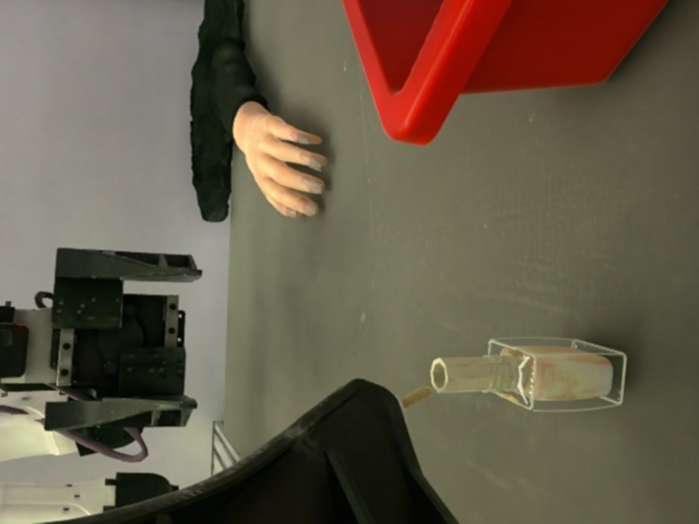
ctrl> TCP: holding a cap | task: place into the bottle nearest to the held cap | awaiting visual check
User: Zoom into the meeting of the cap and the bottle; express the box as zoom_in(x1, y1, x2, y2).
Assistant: zoom_in(360, 330, 470, 440)
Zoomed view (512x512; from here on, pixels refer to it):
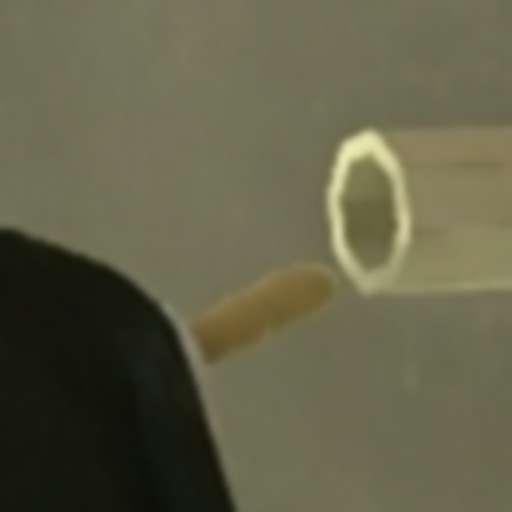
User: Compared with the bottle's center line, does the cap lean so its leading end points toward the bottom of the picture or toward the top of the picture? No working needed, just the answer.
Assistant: up
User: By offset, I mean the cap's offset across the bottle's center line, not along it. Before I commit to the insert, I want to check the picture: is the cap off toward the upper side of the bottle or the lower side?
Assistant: It's off toward the lower side in the picture.
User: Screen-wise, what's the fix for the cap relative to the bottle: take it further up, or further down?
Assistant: Take it further up on the screen.
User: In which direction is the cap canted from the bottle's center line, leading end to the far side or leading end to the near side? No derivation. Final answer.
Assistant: far side
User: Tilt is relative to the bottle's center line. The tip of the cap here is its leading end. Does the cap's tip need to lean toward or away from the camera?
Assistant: It needs to lean toward the camera.
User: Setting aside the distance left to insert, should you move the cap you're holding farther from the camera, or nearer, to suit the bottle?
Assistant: Nearer
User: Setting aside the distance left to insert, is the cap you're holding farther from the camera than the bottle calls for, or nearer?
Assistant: Farther
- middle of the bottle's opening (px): (368, 212)
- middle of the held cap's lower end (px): (322, 278)
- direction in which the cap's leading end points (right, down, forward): [0.58, -0.09, 0.81]
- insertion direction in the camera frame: [0.93, 0.04, 0.35]
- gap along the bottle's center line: 3 mm
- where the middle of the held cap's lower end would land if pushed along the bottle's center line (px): (355, 277)
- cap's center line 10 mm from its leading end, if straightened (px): (189, 284)
